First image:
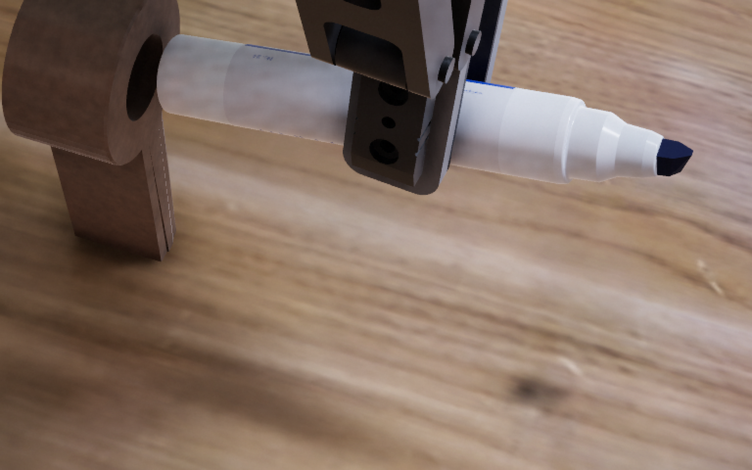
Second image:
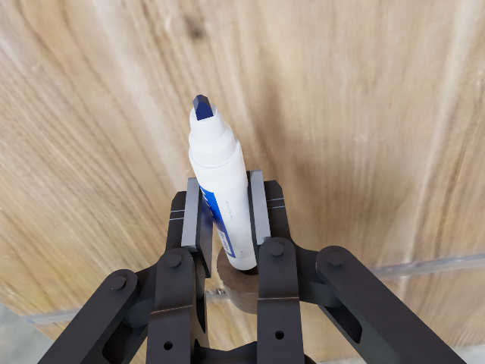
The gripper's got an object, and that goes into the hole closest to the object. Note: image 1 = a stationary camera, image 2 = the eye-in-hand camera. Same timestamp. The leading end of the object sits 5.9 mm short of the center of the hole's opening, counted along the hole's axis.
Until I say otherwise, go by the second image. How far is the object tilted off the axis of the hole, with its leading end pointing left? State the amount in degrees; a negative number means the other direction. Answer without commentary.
1
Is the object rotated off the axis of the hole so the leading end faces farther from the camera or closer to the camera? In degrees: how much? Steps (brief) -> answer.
If it were straight, the object would be seen about 34° from end-on
It's seen about 23° from end-on
Its back end leans 34 - 23 = 11° closer to the camera, so its leading end points farther from the camera
Final answer: Farther, 11°
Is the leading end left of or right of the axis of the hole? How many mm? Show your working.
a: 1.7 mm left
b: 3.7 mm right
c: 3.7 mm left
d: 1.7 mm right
Leading end at (244, 254), hole at (253, 258)
Gap along the axis ≈ 5.9 mm
Pushed straight in, it lands at (246, 260)
Its miss has a component of 6.6 px left
Scale that way ≈ 1.8 px/mm
Offset = 6.6 / 1.8 = 3.7 mm
Final answer: c
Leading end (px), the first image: (175, 73)
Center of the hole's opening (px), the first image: (144, 77)
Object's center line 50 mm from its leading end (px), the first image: (378, 108)
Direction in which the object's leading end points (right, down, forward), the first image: [-0.93, -0.18, 0.33]
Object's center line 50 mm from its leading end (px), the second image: (231, 210)
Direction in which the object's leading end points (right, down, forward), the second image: [0.12, 0.54, 0.83]
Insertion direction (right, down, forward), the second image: [0.19, 0.68, 0.71]
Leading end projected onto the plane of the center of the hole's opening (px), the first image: (151, 66)
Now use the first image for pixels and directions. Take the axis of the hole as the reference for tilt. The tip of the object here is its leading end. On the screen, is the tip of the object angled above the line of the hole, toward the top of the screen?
No
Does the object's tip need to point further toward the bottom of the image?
No
